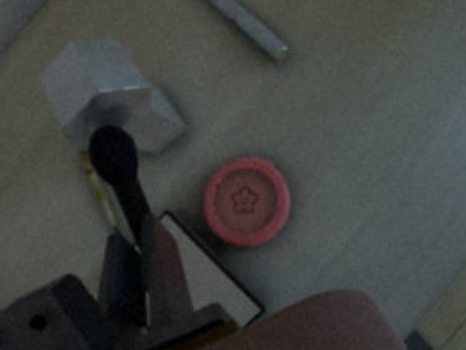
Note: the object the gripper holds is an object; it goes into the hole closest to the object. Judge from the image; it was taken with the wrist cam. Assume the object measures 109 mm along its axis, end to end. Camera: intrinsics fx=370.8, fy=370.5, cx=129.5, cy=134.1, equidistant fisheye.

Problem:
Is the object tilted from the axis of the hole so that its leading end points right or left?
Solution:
Right

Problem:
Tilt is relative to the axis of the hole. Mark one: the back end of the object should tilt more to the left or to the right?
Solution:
right

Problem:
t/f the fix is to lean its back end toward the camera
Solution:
false

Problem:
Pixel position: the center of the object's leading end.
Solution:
[102, 129]

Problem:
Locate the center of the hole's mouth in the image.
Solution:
[110, 121]

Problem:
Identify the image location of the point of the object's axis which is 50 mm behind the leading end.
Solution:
[133, 203]

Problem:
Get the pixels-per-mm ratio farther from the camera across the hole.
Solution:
0.9

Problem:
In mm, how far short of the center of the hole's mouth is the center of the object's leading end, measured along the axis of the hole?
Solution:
3 mm

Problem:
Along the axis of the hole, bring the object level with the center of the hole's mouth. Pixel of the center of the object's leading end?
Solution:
[101, 125]

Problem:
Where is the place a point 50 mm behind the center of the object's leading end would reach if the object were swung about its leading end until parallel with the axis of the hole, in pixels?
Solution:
[141, 201]
